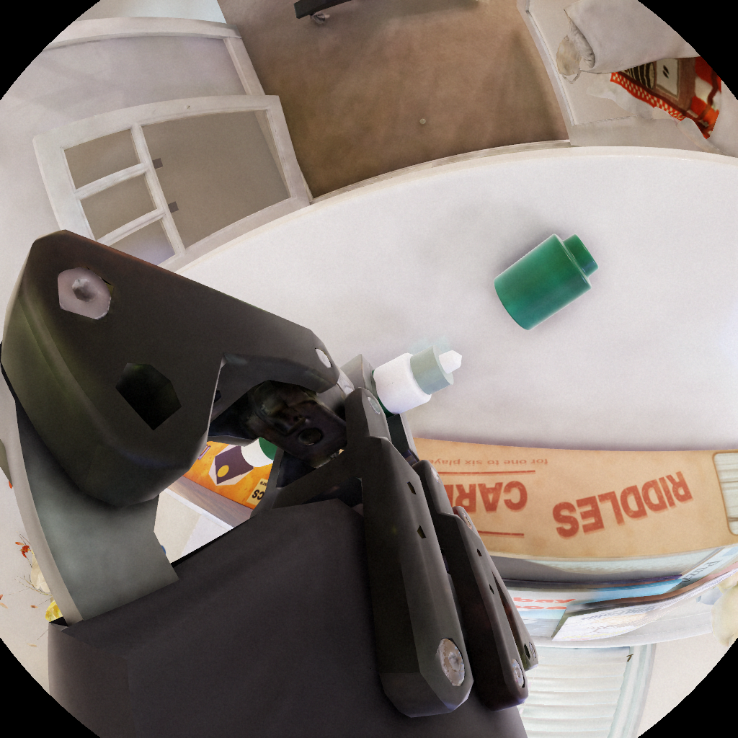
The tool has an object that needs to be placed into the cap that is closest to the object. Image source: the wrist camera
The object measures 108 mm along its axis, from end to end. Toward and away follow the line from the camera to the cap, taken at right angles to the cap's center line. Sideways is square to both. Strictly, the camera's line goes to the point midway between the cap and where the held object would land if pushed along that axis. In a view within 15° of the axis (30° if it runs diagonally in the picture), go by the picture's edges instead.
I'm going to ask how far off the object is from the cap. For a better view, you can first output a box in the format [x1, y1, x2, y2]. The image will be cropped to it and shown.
[370, 230, 620, 480]
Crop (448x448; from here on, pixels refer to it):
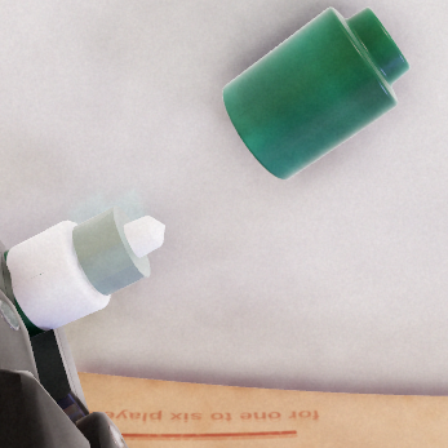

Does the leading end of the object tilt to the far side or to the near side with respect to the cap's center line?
far side

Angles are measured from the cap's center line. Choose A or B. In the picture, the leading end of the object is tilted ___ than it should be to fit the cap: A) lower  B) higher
A

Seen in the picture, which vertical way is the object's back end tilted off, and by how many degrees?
Up, 7°

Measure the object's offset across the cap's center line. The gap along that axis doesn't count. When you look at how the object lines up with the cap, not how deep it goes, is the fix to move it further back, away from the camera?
Yes

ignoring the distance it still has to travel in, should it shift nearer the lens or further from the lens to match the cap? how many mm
further from the lens, 4 mm

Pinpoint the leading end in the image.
(164, 225)

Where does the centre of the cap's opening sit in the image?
(256, 132)

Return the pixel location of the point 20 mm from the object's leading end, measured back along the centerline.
(71, 270)

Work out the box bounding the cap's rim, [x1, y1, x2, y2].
[223, 90, 286, 177]

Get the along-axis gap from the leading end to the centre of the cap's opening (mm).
23

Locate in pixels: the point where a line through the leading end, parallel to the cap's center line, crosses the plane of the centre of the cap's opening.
(266, 159)
